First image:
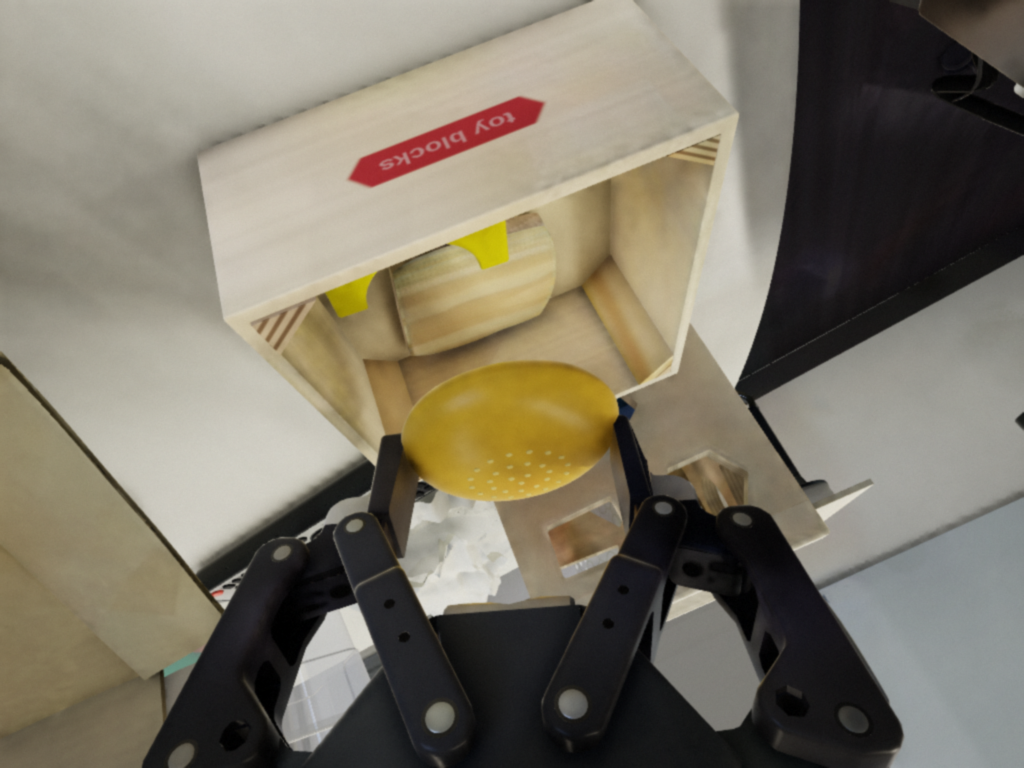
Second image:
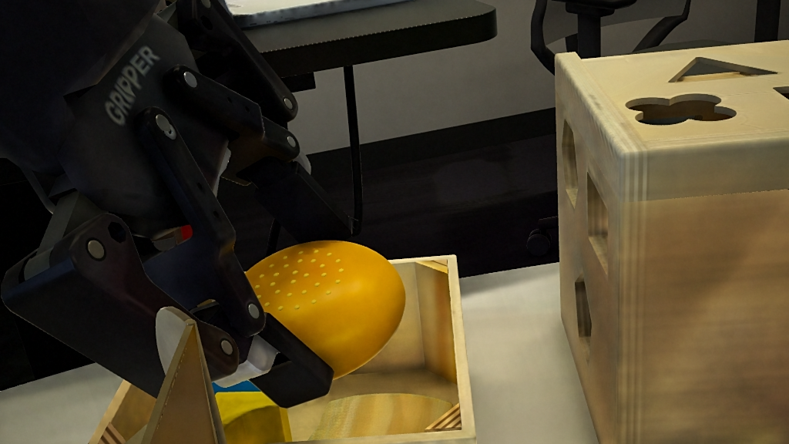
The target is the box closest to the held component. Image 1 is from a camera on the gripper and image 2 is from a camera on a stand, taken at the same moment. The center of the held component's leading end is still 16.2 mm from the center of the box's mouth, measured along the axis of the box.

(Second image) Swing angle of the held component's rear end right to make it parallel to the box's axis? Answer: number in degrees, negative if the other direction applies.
8
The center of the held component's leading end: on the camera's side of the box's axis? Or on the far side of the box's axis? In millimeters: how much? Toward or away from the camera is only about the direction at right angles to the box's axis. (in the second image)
camera's side, 14 mm
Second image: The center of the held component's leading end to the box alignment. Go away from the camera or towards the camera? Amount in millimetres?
away, 14 mm
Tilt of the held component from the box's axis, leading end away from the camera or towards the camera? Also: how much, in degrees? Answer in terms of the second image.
away, 10°
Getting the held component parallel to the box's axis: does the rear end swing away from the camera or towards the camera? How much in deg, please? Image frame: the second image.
away, 10°
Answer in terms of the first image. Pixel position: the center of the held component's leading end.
(509, 421)
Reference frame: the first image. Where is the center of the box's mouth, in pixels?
(522, 354)
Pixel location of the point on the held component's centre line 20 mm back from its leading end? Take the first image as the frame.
(519, 474)
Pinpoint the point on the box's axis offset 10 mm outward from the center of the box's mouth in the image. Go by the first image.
(533, 378)
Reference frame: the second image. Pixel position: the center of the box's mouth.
(298, 341)
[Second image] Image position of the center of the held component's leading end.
(313, 320)
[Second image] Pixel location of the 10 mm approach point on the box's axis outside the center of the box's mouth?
(294, 319)
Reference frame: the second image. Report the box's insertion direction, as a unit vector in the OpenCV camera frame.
[0.10, 0.91, 0.40]
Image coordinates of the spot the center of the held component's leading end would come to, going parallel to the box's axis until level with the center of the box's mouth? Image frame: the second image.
(319, 356)
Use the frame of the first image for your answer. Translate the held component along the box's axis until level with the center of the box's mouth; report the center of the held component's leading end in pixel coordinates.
(492, 382)
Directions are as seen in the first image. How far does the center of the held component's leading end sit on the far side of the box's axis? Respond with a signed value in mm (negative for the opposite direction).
9
